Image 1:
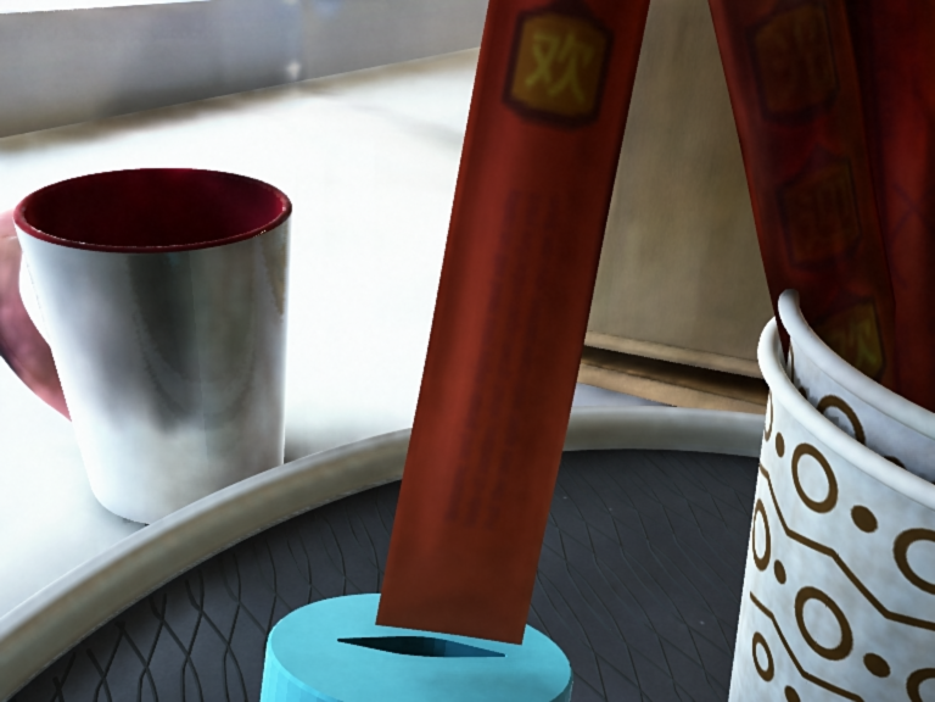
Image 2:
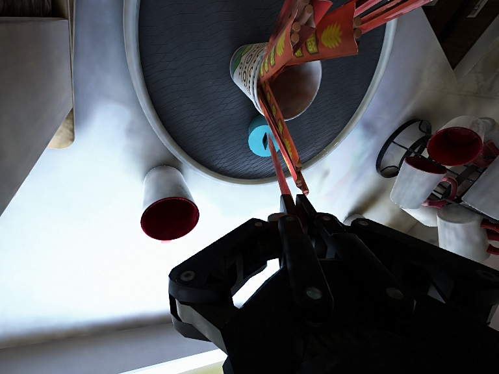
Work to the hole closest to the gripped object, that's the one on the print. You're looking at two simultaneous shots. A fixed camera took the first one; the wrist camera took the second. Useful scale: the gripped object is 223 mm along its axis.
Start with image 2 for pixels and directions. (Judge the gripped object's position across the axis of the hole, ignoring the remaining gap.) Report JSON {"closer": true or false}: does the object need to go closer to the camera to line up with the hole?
{"closer": false}
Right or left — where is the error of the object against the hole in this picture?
Right
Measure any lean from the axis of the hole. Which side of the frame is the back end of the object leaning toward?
Right
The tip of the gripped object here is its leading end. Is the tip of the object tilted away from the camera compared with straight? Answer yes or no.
yes
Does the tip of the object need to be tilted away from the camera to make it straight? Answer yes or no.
no
